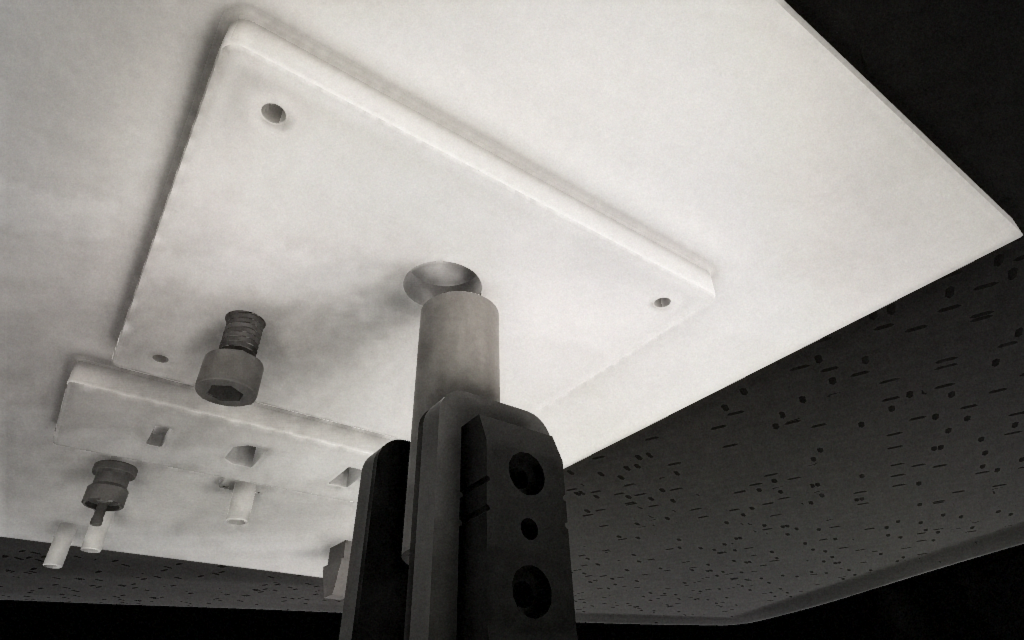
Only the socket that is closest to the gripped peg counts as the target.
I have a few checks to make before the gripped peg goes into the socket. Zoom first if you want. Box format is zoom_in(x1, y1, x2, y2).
zoom_in(350, 180, 570, 400)
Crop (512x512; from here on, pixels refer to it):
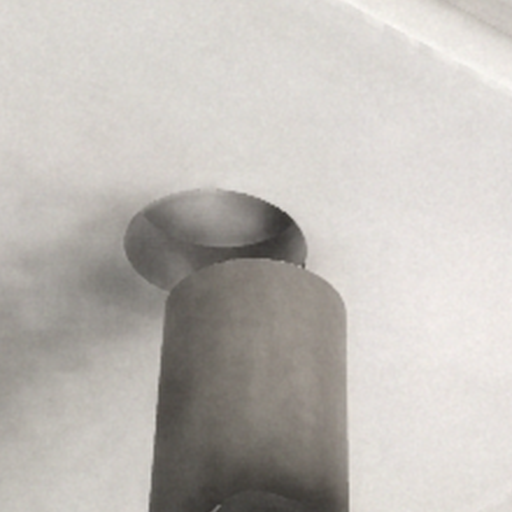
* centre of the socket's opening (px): [215, 250]
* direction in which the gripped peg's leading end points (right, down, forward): [-0.02, -0.81, 0.58]
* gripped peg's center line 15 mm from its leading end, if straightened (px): [250, 457]
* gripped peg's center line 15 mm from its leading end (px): [251, 456]
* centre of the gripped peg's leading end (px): [256, 310]
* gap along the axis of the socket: 10.6 mm
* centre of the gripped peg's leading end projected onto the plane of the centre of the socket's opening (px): [259, 218]
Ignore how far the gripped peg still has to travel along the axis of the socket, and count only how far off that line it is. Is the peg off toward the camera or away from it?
toward
